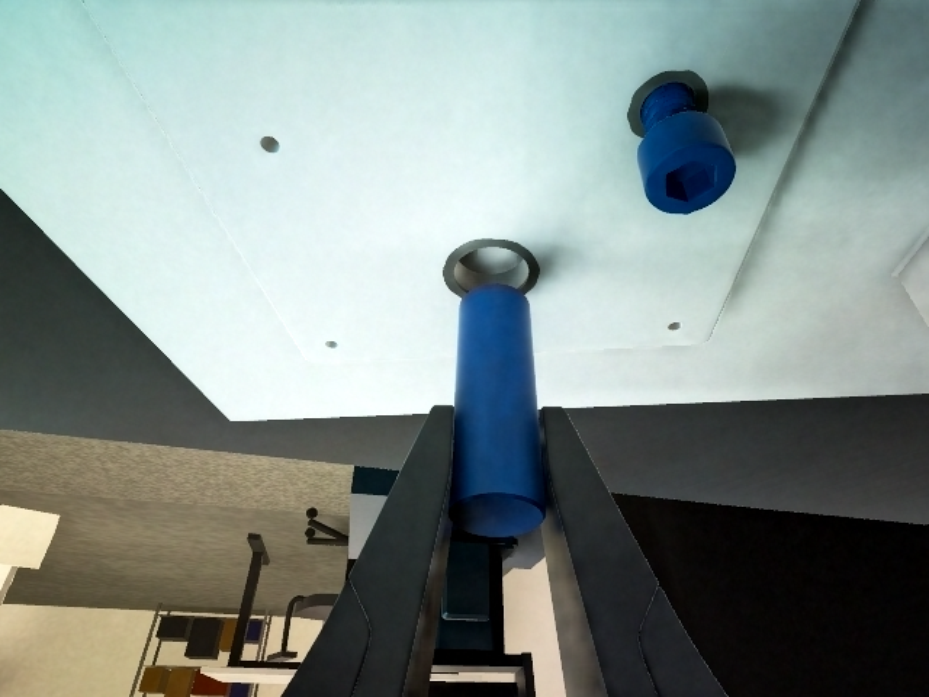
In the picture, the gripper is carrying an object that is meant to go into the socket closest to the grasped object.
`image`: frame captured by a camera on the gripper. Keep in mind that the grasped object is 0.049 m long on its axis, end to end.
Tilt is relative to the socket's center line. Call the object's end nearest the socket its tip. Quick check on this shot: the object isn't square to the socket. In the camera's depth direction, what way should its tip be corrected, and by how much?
Toward the camera, 7°
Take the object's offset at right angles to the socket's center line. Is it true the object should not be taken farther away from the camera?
Yes
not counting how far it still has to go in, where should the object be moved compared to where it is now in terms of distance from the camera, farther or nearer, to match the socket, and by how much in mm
nearer, 3.4 mm
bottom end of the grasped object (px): (494, 309)
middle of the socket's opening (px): (491, 274)
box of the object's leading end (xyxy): [458, 282, 529, 333]
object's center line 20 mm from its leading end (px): (495, 378)
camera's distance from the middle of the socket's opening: 12.5 cm
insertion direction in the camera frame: [0.01, -0.82, 0.57]
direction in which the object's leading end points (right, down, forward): [0.03, -0.74, 0.67]
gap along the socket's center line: 0.0074 m
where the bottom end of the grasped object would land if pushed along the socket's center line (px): (493, 284)
